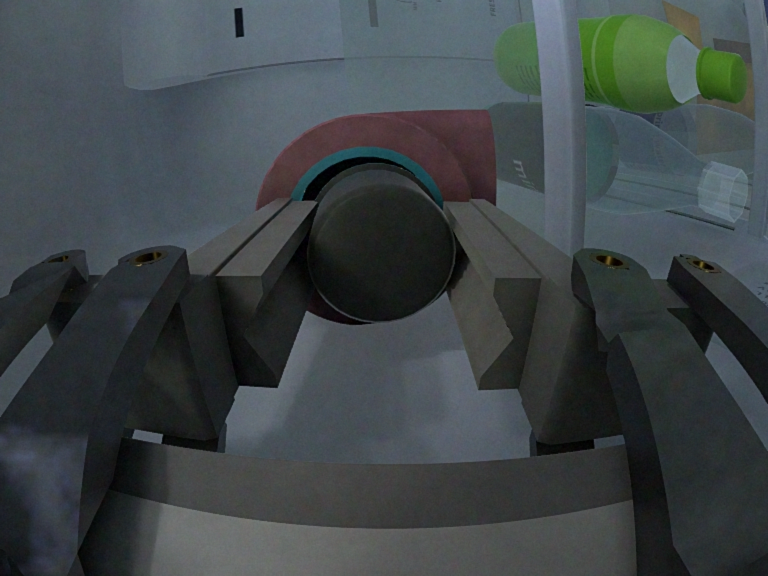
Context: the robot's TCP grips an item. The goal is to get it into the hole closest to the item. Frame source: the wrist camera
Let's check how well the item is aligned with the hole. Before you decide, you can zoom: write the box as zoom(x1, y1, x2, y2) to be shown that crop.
zoom(180, 70, 480, 370)
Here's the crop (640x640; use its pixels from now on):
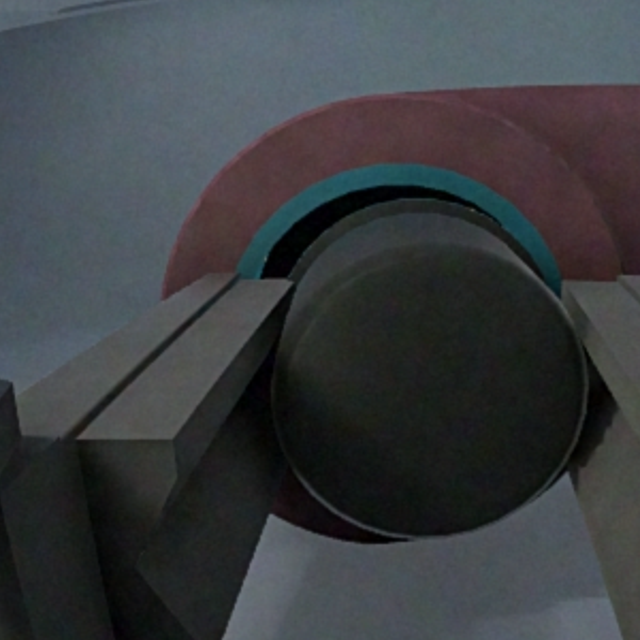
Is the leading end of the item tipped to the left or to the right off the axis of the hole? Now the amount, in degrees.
Left, 1°
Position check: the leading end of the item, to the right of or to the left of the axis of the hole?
Right
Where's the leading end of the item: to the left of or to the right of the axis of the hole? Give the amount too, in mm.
Right, 2.5 mm
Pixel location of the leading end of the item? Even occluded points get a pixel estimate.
[415, 337]
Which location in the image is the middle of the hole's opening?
[397, 338]
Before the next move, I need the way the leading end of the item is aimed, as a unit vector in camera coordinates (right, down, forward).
[-0.09, -0.42, 0.90]
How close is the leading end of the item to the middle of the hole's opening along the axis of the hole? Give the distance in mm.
0.9 mm
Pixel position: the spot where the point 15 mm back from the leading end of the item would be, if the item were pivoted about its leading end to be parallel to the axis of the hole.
[423, 373]
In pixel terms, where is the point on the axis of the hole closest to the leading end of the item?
[398, 340]
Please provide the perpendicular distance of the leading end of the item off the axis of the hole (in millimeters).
2.5 mm
